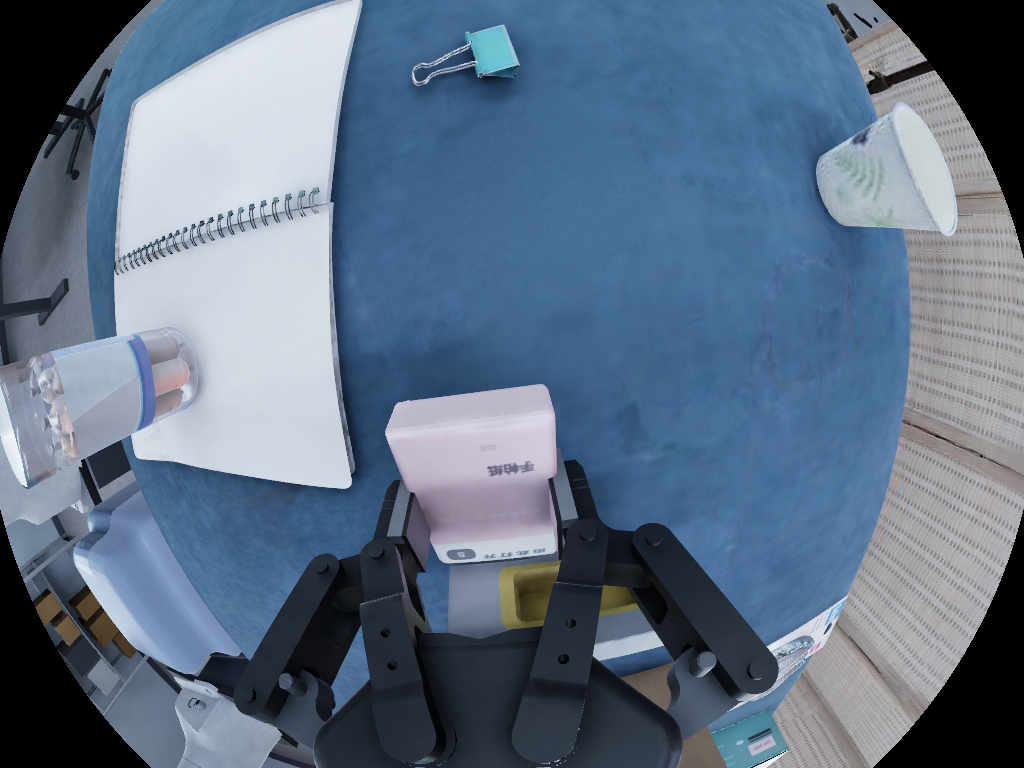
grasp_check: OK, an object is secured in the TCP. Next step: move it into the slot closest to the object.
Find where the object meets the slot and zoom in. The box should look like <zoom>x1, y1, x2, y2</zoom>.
<zoom>320, 310, 770, 760</zoom>
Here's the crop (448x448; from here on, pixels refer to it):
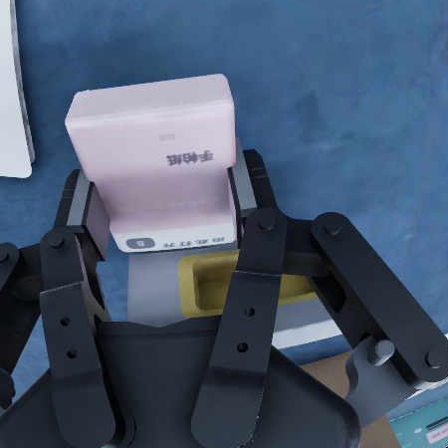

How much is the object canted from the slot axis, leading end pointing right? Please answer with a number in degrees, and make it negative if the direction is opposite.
0

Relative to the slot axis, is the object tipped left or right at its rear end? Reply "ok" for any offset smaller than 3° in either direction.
ok

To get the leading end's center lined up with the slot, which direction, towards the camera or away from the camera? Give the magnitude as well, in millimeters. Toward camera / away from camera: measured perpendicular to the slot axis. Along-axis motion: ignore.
26.9 mm towards

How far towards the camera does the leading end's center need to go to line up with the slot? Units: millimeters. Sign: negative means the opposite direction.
26.9

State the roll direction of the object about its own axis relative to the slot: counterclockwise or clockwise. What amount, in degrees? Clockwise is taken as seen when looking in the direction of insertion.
0°

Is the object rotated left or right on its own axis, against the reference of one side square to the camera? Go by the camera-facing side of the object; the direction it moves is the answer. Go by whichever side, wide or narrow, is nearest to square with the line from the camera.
left

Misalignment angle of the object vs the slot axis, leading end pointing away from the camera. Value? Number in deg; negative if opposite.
-5

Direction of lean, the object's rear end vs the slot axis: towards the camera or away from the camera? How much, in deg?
5° away

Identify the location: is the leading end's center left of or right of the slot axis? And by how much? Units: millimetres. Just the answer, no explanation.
32.7 mm left

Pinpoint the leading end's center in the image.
(178, 231)

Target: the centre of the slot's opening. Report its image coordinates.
(260, 276)

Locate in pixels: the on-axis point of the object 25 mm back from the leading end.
(169, 196)

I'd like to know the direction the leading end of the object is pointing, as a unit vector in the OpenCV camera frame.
[0.12, 0.86, 0.49]

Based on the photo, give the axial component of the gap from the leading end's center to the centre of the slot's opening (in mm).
1.2

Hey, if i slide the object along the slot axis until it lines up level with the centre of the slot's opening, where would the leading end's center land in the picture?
(178, 233)
